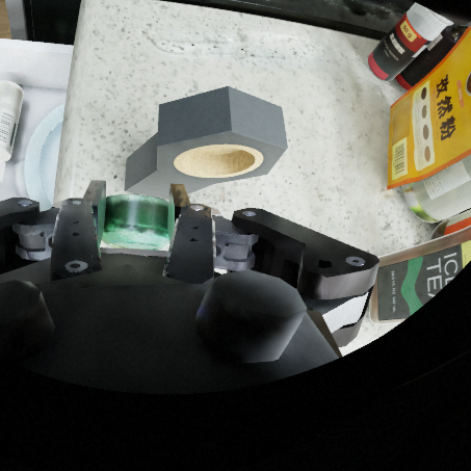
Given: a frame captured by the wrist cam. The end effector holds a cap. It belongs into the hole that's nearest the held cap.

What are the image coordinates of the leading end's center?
(137, 204)

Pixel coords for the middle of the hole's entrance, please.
(218, 163)

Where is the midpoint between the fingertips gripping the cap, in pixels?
(137, 201)

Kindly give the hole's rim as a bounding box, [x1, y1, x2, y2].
[182, 148, 255, 175]

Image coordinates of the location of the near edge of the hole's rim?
(222, 148)

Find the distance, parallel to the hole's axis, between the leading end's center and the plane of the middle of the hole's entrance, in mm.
27 mm

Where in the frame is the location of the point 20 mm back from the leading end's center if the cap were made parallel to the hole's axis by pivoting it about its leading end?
(135, 242)

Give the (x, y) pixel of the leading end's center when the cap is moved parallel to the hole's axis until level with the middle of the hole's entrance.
(140, 158)

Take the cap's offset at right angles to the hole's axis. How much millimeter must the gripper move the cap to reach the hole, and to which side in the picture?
44 mm to the right

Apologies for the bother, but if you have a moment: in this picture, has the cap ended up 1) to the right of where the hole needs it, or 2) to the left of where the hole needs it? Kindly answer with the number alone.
2

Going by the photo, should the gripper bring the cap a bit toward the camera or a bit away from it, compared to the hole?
A bit away from the camera, 7 mm.
